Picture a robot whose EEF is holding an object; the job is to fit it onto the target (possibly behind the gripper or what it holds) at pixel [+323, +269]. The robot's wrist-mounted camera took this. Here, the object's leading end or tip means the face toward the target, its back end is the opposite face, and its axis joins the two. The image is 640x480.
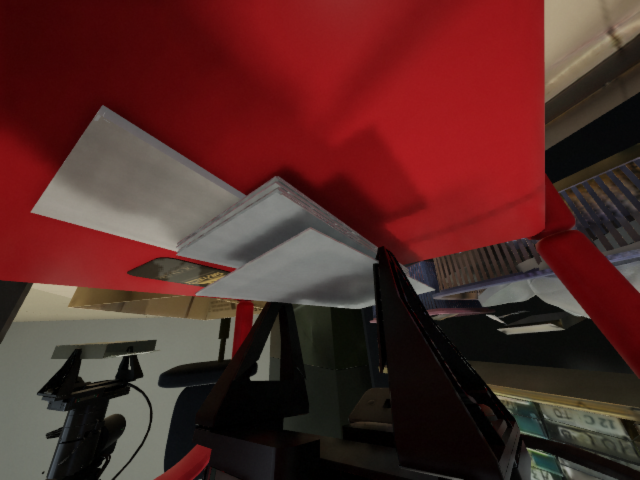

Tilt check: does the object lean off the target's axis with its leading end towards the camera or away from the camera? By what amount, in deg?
2 degrees away
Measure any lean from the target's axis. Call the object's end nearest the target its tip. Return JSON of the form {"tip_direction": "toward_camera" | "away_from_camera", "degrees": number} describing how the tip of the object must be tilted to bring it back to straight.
{"tip_direction": "toward_camera", "degrees": 2}
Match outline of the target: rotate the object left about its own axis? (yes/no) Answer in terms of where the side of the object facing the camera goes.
no
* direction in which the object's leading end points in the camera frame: [-0.13, -0.88, 0.46]
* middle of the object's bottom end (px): (348,290)
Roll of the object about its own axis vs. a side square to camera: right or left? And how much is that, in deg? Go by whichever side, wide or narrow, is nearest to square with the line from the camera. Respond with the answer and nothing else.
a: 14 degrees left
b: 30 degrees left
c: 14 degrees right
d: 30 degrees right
b
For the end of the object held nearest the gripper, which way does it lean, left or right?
right
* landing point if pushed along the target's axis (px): (346,267)
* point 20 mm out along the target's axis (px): (325,295)
